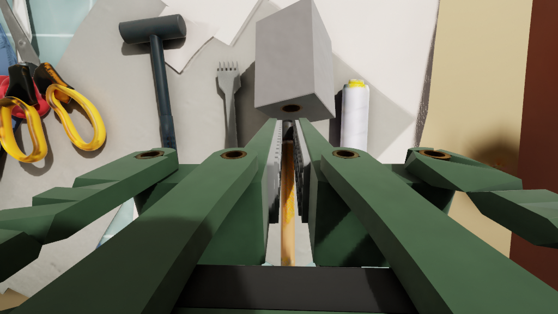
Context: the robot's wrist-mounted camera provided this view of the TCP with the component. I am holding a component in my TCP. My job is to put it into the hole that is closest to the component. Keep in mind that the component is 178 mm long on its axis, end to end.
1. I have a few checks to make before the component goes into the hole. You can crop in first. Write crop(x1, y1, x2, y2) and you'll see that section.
crop(230, 90, 330, 190)
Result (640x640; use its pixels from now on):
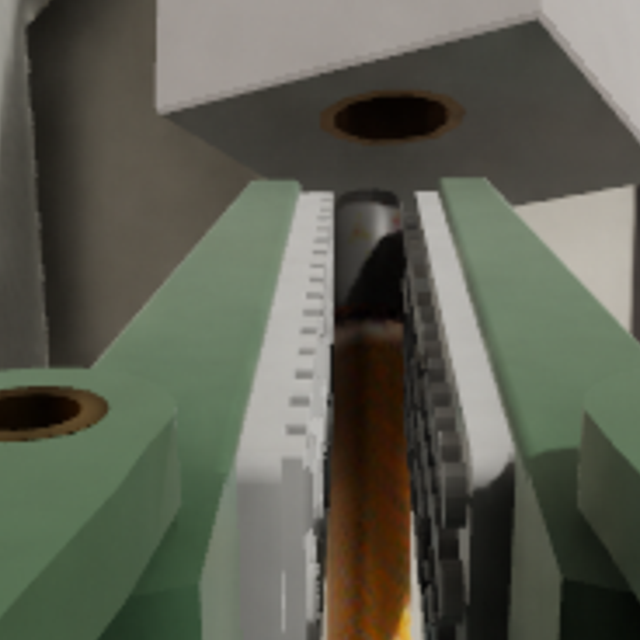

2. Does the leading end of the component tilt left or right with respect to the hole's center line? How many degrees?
right, 0.5 degrees

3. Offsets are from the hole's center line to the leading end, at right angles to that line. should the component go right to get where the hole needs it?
yes

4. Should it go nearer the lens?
Yes
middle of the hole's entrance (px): (391, 119)
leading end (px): (367, 199)
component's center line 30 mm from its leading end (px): (368, 501)
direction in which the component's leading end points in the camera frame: [0.01, -0.98, 0.18]
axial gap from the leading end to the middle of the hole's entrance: 7 mm
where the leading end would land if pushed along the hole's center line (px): (366, 137)
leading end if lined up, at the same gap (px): (392, 183)
